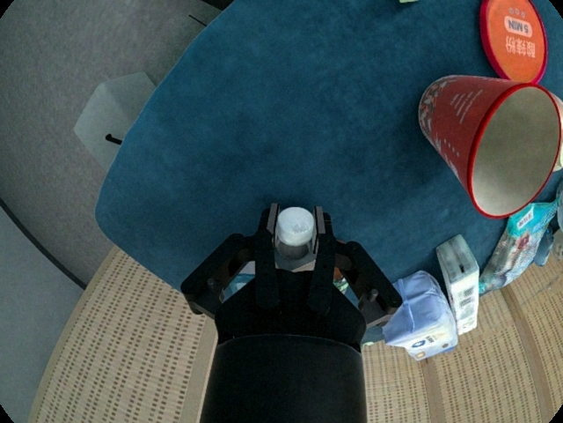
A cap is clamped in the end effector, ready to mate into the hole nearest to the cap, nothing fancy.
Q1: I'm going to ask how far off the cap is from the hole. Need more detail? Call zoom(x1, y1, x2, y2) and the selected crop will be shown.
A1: zoom(230, 190, 330, 290)
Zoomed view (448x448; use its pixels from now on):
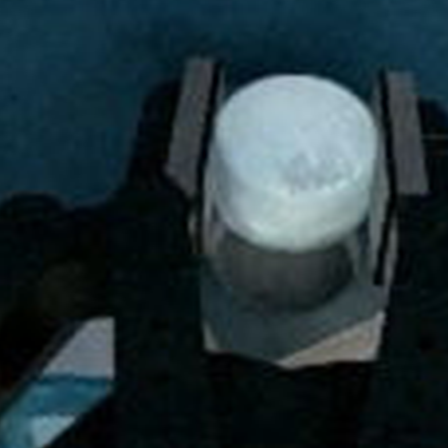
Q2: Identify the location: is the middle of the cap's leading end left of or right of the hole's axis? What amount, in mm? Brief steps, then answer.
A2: Leading end at [291, 188], hole at [284, 247]
Gap along the axis ≈ 21.9 mm
Pushed straight in, it lands at [285, 248]
Its miss has a component of 0.3 px right
Scale that way ≈ 4.75 px/mm
Offset = 0.3 / 4.75 = 0.1 mm
So: right, 0.1 mm
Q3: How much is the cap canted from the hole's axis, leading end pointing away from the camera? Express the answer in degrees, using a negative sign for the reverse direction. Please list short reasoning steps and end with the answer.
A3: If it were straight, the cap would be seen about 35° from end-on
It's seen about 39° from end-on
Its back end leans 39 - 35 = 4° away from the camera, so its leading end points toward the camera
So: -4
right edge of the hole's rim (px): [359, 255]
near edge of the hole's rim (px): [277, 313]
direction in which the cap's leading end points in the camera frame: [-0.01, 0.70, 0.71]
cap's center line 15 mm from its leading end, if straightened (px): [296, 140]
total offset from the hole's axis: 0.2 mm
